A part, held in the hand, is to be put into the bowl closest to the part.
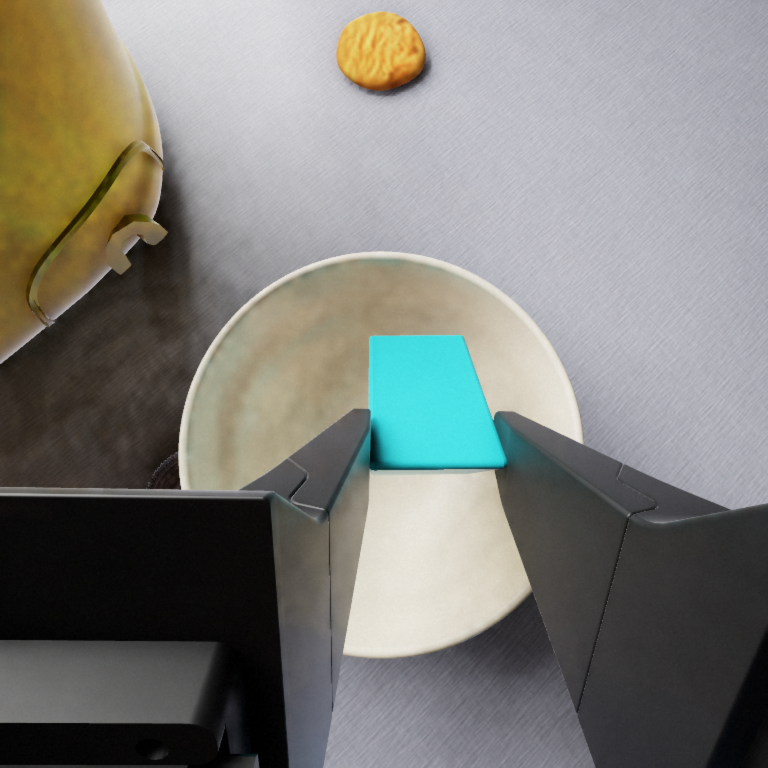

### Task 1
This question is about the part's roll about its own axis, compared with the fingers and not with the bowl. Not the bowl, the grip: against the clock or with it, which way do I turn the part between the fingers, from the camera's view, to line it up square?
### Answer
with
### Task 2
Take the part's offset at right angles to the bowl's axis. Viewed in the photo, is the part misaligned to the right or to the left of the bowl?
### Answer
Right
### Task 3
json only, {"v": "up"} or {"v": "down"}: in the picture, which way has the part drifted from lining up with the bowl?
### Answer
{"v": "up"}
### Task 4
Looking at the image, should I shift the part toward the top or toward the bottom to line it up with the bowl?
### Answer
Shift it toward the bottom of the image.
